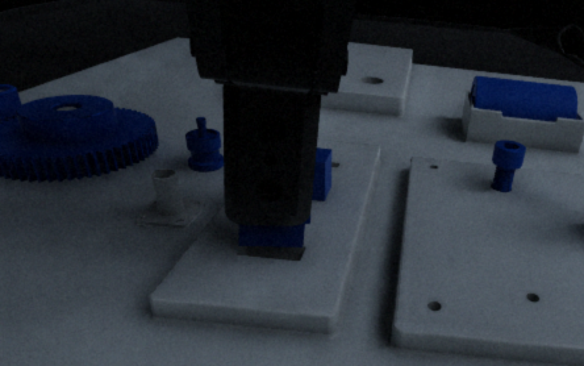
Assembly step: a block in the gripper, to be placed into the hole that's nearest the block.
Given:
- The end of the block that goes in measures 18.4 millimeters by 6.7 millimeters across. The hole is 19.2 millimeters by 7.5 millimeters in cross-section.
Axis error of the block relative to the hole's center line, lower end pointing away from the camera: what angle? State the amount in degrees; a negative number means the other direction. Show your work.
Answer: If it were straight, the block would be seen about 55° from end-on
It's seen about 55° from end-on
Its rear end leans 55 - 55 = 0°
=> 0

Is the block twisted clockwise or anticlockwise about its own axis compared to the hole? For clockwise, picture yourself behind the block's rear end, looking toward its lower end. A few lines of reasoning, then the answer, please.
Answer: Across its lower end, its midline runs from (240, 239) to (303, 241)
Matched to the hole, that would run from (241, 235) to (302, 244)
So it's rolled about 13° anticlockwise
=> Anticlockwise

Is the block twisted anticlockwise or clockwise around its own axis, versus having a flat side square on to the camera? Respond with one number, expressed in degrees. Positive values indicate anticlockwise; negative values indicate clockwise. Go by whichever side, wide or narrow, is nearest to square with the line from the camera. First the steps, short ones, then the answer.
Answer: Across its lower end, its midline runs from (240, 239) to (303, 241)
Square to the camera, that would run from (239, 239) to (303, 240)
So it's rolled about 2° clockwise
=> -2

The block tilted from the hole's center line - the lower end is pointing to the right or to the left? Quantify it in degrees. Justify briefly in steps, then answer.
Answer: Lower end at (272, 240)
10 mm back along its center line: (273, 212)
If it were straight, that would be at (270, 212)
The difference has a component of 3.1 px to the right
At about 3.55 px/mm, that's 3.1 / 3.55 = 0.9 mm
Its rear end leans asin(0.9 / 10) = 5° that way, so its lower end points to the left
=> Left, 5°
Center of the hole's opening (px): (271, 250)
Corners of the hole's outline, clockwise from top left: (244, 240), (305, 246), (299, 260), (236, 255)
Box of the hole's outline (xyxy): [236, 240, 305, 260]
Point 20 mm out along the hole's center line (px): (268, 194)
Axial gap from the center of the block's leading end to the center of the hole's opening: 3.9 mm
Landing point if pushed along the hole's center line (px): (272, 250)
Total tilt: 5°
